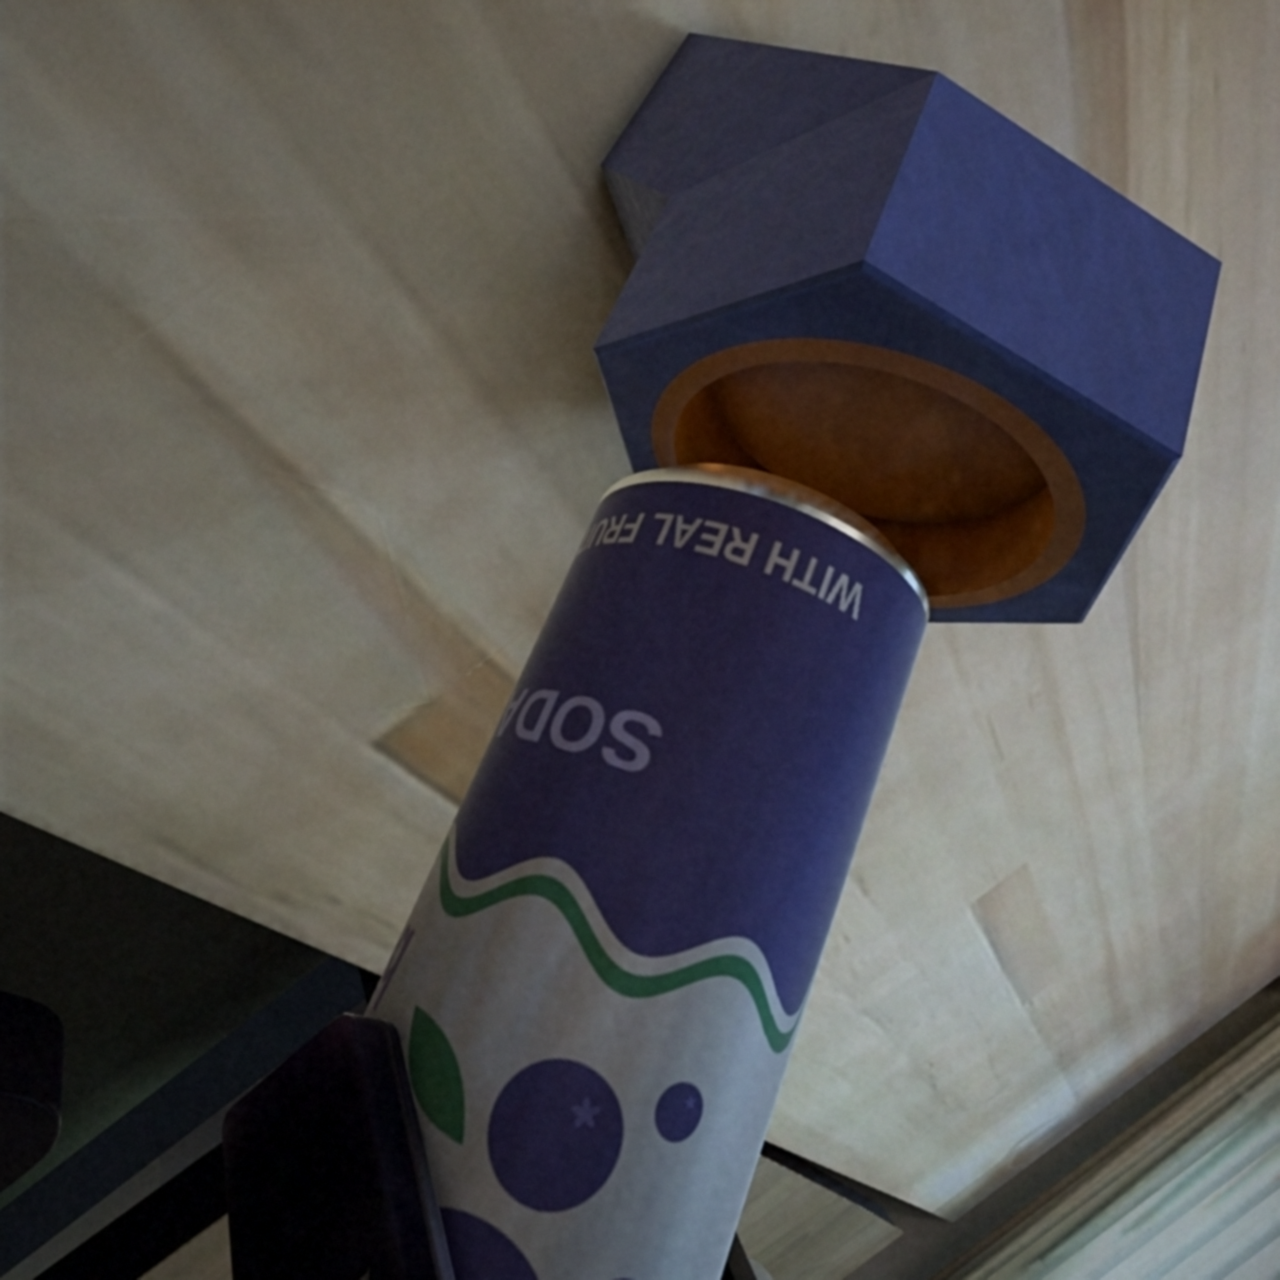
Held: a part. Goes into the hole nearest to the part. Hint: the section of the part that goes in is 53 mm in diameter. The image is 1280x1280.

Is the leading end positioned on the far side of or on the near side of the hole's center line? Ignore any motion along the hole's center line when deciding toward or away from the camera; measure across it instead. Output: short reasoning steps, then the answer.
Leading end at (766,545), hole at (850,496)
Gap along the axis ≈ 6.4 mm
Pushed straight in, it lands at (779,512)
Its miss has a component of 37.4 px to the far side
Scale that way ≈ 3.5 px/mm
Offset = 37.4 / 3.5 = 10.7 mm
So: far side
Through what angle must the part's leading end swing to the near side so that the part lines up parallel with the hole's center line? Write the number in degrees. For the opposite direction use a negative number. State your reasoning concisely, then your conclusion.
If it were straight, the part would be seen about 62° from end-on
It's seen about 64° from end-on
Its rear end leans 64 - 62 = 2° to the far side, so its leading end points to the near side
So: -2
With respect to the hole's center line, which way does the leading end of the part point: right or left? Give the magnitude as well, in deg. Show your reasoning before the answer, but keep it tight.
Leading end at (766,545)
50 mm back along its center line: (649,848)
If it were straight, that would be at (650,847)
The difference has a component of 0.8 px left
At about 7.22 px/mm, that's 0.8 / 7.22 = 0.1 mm
Its rear end leans asin(0.1 / 50) = 0° that way
So: 0°
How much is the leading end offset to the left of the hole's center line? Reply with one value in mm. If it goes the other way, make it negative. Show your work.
Leading end at (766,545), hole at (850,496)
Gap along the axis ≈ 6.4 mm
Pushed straight in, it lands at (779,512)
Its miss has a component of 60.7 px left
Scale that way ≈ 6.59 px/mm
Offset = 60.7 / 6.59 = 9.2 mm
So: 9.2
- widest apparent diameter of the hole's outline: 390 px
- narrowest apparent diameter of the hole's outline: 217 px
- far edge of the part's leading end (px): (751,598)
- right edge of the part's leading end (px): (906,595)
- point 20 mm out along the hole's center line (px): (808,613)
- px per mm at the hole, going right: 6.9
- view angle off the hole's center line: 57°
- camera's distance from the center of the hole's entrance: 13.5 cm
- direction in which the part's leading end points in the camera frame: [0.37, -0.88, 0.29]
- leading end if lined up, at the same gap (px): (837,533)
